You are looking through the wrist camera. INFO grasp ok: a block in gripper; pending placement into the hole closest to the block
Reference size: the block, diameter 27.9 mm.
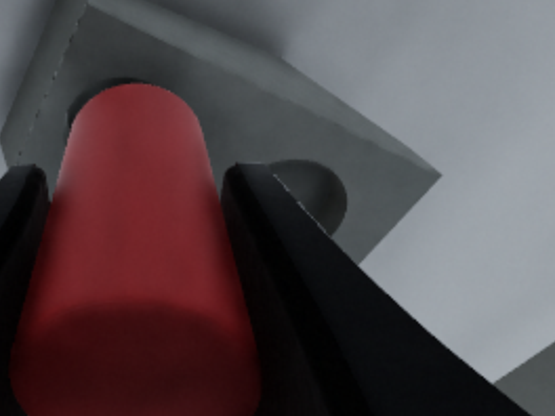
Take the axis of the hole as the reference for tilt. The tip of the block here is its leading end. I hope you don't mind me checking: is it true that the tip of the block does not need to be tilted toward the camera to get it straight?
Yes
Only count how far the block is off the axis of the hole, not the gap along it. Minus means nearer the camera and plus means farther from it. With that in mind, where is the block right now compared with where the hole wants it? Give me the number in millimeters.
-4.1 mm
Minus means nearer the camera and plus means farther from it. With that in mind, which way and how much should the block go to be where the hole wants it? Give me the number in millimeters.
+4.1 mm
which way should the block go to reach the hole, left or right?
left
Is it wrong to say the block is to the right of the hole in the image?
No
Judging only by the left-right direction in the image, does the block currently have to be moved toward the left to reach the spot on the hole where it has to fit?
Yes
